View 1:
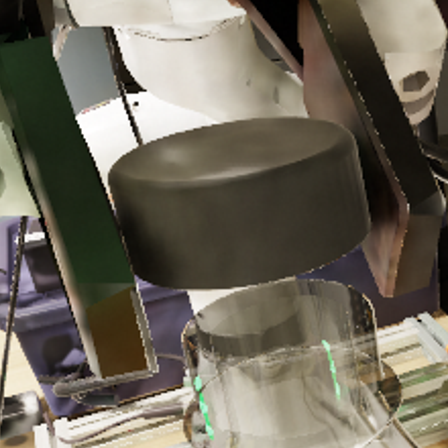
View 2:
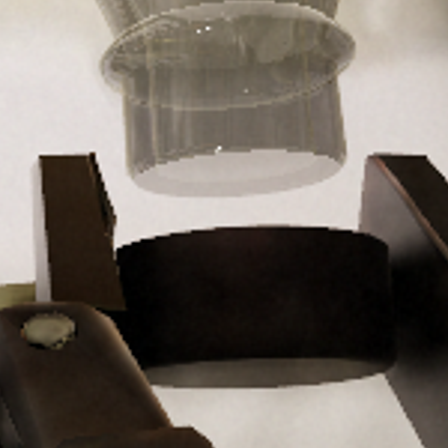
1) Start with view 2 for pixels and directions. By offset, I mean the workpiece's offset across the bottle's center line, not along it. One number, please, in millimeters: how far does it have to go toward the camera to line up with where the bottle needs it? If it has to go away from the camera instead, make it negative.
-3.1 mm
